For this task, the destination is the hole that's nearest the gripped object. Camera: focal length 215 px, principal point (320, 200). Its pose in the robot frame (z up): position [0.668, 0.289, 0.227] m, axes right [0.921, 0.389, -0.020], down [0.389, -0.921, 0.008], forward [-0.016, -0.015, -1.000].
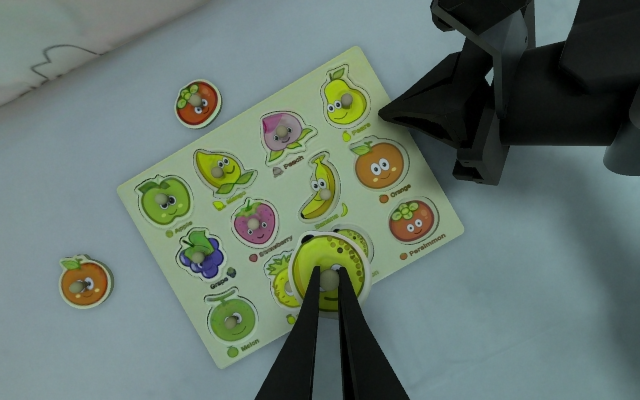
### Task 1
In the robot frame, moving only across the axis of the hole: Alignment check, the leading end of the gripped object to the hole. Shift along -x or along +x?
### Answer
+x

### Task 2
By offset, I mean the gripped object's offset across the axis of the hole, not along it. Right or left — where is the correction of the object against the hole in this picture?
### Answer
Right

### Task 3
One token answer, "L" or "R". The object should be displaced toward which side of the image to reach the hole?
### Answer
R

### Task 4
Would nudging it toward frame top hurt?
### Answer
Yes

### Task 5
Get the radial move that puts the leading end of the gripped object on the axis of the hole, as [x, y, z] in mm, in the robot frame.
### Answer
[23.9, 1.6, 0.0]

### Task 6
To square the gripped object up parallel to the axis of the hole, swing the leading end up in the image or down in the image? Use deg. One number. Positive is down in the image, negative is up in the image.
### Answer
-4

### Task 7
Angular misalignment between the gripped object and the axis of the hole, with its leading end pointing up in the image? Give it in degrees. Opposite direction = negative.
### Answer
-4

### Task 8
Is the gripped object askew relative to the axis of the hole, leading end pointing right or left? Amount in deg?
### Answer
0°
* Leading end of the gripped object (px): (329, 273)
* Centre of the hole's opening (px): (349, 250)
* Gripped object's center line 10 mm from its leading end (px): (329, 278)

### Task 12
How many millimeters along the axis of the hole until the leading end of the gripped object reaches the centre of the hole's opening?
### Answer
Hard to tell when looking along the axis: about 76 to 100 mm. A look from the side would settle it.
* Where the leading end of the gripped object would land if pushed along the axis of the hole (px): (327, 242)
